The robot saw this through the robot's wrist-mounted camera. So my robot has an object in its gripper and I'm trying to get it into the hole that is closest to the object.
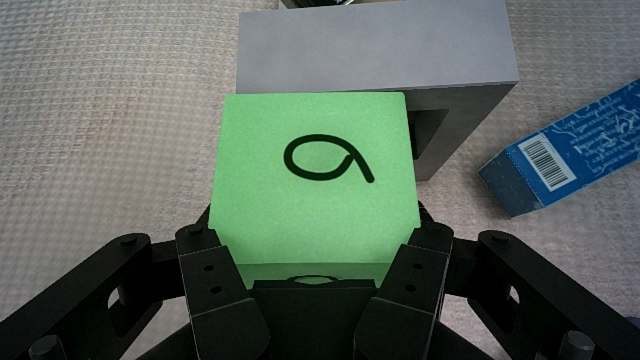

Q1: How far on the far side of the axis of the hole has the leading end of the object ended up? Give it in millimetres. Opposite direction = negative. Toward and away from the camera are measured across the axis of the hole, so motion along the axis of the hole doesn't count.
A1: -26.0

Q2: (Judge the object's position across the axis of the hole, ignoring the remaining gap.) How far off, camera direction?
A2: 26.0 mm too close to the camera.

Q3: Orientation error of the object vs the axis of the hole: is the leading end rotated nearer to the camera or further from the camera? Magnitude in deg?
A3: further, 11.1 degrees

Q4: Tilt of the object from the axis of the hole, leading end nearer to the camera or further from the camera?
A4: further

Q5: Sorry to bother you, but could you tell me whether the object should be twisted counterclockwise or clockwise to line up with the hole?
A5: Counterclockwise

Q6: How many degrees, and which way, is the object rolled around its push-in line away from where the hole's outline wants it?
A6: 4.6° clockwise.

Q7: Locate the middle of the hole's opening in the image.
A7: [361, 142]

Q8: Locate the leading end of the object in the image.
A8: [315, 138]

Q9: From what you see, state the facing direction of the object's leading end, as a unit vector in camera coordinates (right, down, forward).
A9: [0.00, -0.90, 0.43]

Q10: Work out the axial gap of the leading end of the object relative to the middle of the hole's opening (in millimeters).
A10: 6.5 mm

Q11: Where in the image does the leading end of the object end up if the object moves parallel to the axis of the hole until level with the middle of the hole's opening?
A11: [314, 125]

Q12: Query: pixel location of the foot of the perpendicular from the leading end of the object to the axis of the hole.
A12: [362, 153]

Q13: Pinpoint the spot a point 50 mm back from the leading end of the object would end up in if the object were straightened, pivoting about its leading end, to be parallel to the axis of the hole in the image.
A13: [316, 242]

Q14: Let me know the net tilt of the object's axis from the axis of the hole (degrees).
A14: 11.1 degrees
